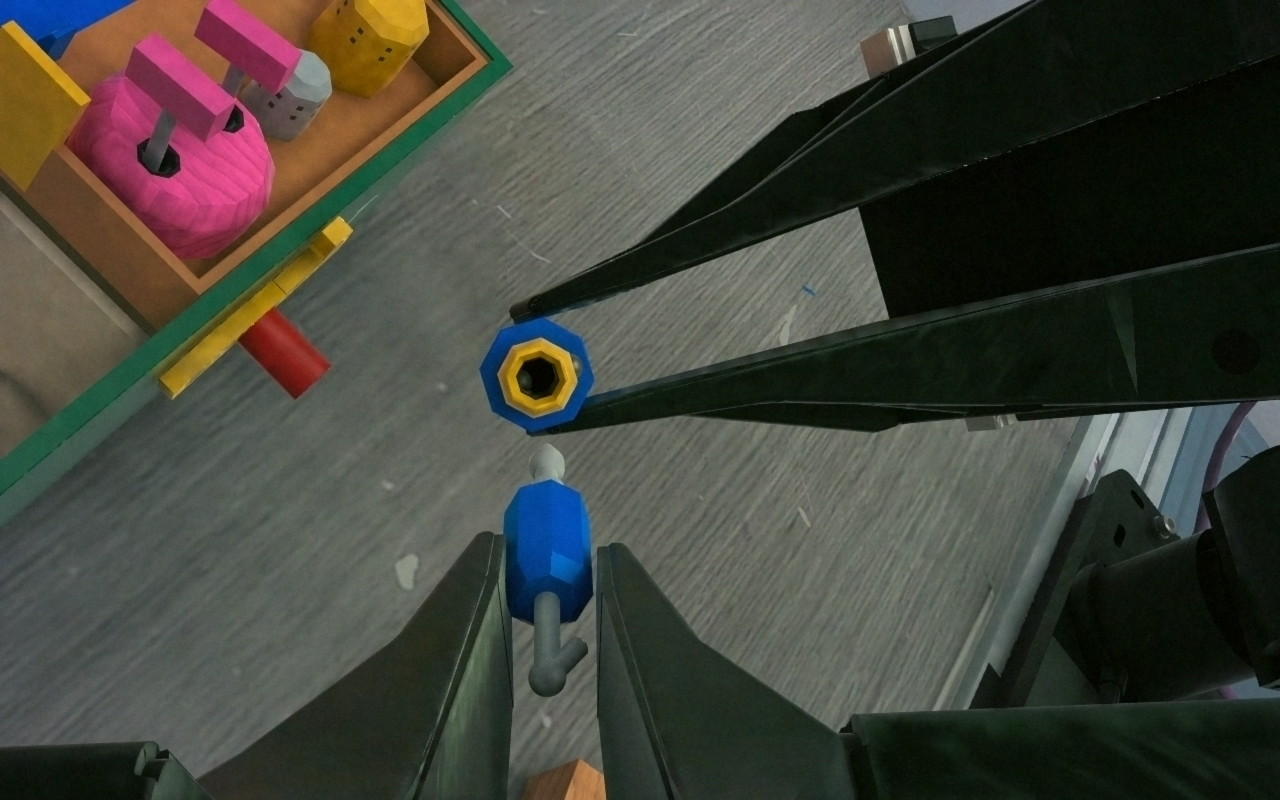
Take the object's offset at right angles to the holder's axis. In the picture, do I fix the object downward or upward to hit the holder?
Fix it upward in the picture.
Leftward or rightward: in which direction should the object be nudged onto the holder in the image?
Leftward
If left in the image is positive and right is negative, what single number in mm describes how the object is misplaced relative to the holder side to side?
-1 mm
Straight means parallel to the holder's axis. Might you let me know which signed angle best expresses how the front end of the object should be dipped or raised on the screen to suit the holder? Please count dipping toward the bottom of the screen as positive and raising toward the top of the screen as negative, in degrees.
+20°
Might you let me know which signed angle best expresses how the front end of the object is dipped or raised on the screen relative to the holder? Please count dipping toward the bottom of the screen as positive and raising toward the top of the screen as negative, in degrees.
-20°
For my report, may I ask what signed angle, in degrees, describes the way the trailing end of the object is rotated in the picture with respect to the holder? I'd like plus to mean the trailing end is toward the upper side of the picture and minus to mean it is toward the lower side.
-20°
